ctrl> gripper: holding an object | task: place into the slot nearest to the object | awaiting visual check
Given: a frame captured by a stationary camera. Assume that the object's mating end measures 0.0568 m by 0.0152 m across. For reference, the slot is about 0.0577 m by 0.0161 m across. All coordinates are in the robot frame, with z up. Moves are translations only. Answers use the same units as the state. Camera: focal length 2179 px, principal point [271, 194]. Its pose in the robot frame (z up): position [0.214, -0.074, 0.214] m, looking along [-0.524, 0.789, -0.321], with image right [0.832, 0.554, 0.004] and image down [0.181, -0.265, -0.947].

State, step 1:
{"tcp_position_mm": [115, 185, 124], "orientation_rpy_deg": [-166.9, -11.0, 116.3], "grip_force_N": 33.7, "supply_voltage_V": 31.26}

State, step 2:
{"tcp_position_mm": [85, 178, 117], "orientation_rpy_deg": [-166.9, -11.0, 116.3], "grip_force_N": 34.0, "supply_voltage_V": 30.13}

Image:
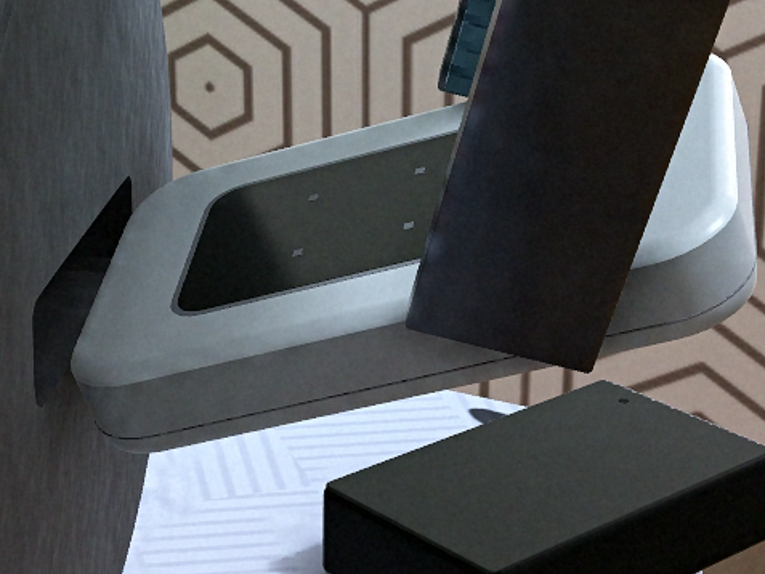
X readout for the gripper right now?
85
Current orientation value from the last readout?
[-166.9, -11.0, 116.3]
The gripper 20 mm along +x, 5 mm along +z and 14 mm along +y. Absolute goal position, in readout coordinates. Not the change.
[105, 192, 122]
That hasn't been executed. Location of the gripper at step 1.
[115, 185, 124]
